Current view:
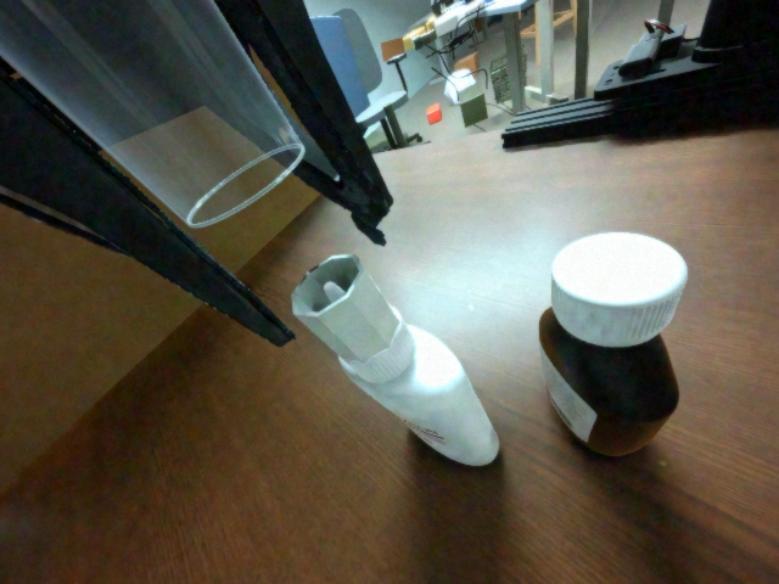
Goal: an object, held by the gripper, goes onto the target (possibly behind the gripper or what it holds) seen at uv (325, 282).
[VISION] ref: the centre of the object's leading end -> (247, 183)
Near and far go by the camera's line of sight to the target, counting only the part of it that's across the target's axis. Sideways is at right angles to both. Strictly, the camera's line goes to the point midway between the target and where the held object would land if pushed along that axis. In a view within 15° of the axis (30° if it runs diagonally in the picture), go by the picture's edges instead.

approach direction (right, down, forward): [0.41, 0.64, 0.65]

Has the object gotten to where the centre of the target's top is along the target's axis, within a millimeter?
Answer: no
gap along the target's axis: 31.7 mm
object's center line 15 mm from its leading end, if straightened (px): (188, 113)

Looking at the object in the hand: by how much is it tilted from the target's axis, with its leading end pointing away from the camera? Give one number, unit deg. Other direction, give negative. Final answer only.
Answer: 3

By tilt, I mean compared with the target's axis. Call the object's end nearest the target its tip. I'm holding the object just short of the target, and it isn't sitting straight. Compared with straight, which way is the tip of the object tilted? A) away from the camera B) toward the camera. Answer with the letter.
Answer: A
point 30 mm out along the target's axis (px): (250, 195)

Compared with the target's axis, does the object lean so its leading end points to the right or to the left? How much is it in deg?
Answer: 0°

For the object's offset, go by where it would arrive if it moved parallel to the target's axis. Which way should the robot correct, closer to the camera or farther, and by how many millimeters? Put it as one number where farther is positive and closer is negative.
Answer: -2.7 mm

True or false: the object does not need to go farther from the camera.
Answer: True
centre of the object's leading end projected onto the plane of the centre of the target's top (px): (325, 276)
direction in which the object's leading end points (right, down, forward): [0.38, 0.62, 0.68]
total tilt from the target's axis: 3°
